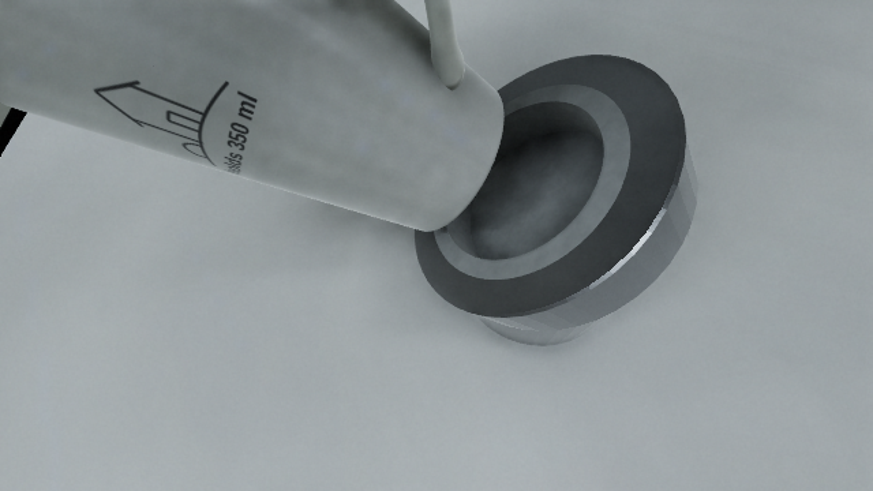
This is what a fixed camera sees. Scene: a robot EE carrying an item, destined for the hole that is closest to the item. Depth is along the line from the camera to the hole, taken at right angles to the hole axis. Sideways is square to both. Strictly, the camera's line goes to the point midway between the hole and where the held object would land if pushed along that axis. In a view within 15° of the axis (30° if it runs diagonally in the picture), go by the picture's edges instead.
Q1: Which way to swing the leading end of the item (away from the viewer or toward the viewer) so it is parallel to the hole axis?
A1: Away

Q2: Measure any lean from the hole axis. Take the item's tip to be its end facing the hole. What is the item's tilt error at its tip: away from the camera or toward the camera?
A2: The tip is off by 7° toward the camera.

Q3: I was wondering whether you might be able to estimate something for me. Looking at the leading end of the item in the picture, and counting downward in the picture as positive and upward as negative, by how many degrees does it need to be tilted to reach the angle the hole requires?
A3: +10°

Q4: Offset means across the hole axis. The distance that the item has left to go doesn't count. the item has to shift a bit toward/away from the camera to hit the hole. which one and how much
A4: toward, 25.2 mm
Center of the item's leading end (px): (449, 160)
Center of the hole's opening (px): (509, 178)
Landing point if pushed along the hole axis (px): (465, 173)
